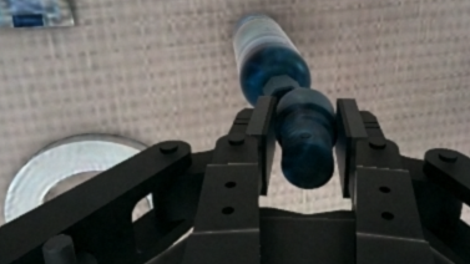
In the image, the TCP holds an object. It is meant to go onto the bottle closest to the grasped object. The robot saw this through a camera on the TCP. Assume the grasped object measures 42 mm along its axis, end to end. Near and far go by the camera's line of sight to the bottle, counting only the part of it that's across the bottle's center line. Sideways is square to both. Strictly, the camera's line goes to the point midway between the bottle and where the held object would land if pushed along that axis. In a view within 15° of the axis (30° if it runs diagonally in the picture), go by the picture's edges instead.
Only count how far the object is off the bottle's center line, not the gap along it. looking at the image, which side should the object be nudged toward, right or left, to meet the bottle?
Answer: left

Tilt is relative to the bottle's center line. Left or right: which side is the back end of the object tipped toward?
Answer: Left

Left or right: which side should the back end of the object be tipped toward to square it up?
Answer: Right

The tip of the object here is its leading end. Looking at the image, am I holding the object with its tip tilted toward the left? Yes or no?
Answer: No

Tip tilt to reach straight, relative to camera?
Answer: 5° toward the camera.

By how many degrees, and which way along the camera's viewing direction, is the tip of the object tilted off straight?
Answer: 5° away from the camera

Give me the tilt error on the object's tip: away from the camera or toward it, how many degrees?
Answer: Away from the camera, 5°
